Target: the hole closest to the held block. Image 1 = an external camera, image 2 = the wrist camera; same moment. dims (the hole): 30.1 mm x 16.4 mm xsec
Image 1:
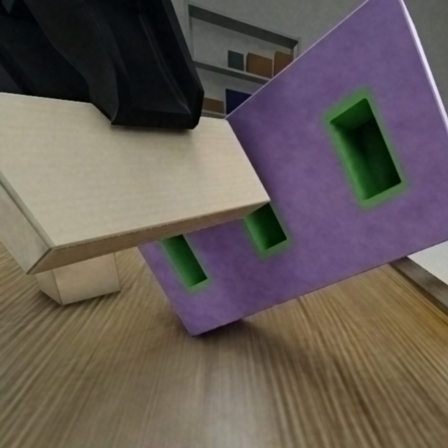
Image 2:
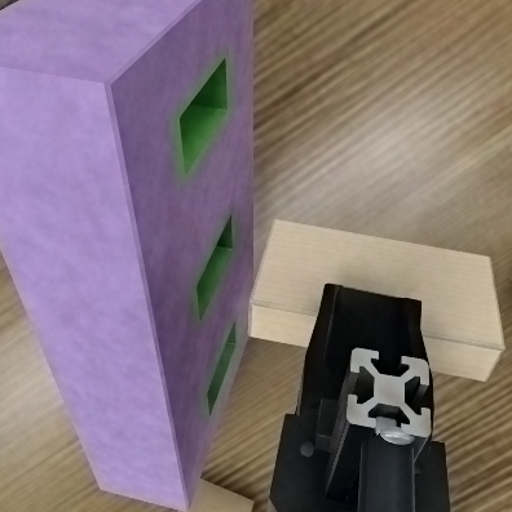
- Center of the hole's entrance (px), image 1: [257, 214]
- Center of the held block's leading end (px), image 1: [236, 171]
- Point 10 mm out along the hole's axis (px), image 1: [240, 217]
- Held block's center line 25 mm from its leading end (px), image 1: [171, 176]
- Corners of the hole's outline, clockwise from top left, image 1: [227, 189], [253, 172], [287, 239], [260, 252]
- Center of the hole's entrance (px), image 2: [216, 265]
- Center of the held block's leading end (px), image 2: [260, 274]
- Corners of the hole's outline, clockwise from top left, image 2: [231, 213], [232, 249], [200, 322], [196, 286]
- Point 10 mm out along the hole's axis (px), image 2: [247, 272]
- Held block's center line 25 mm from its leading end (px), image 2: [353, 291]
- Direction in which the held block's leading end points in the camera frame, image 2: [-0.98, -0.17, 0.05]
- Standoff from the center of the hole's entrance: 17.4 mm
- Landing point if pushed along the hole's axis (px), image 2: [198, 262]
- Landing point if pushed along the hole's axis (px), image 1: [268, 171]

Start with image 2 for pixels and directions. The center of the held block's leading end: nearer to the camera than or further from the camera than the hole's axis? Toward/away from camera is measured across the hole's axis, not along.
Nearer

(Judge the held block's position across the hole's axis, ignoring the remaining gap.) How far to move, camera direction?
19.1 mm away from the camera.

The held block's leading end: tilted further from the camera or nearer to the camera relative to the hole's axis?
Nearer

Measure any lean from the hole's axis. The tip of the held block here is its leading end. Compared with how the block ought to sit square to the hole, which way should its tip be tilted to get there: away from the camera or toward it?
Away from the camera

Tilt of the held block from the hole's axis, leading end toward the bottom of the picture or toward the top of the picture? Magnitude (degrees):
1° down

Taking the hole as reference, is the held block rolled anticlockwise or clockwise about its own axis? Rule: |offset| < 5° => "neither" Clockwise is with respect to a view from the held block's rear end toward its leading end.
neither

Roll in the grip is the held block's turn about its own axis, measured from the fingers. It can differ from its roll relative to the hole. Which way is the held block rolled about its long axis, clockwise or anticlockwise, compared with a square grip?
Clockwise
